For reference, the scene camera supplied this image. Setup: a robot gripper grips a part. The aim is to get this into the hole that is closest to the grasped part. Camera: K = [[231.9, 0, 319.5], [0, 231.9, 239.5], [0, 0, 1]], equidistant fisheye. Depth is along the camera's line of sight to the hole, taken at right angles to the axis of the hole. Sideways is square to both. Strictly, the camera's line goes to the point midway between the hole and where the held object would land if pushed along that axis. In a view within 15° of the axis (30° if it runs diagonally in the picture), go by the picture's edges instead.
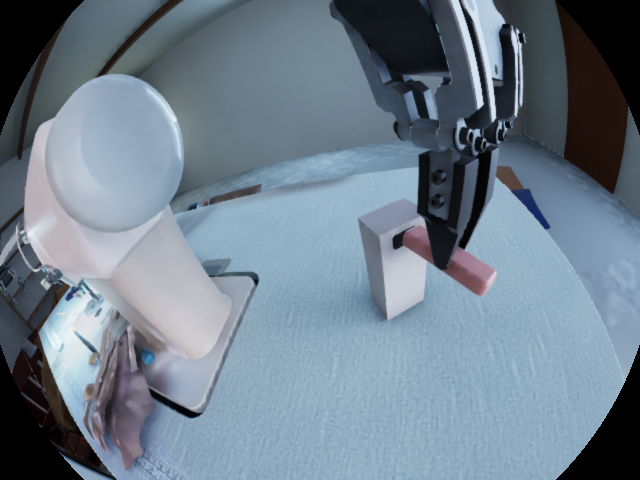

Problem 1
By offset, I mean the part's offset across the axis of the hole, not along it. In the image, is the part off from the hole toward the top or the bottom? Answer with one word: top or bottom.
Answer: top
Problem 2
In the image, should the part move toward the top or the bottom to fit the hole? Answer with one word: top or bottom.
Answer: bottom
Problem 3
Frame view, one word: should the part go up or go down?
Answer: down
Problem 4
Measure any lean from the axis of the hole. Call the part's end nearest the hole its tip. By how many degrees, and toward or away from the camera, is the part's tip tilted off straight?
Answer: 10 degrees, toward the camera.
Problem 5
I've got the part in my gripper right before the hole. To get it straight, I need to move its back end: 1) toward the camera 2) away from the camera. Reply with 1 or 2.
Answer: 1
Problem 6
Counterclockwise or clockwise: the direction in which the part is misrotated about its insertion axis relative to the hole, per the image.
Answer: clockwise
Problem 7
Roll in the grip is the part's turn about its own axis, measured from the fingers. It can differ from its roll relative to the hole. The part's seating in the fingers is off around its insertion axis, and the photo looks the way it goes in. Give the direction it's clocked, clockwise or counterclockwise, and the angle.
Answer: clockwise, 7°
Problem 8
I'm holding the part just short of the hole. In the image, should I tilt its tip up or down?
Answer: Up
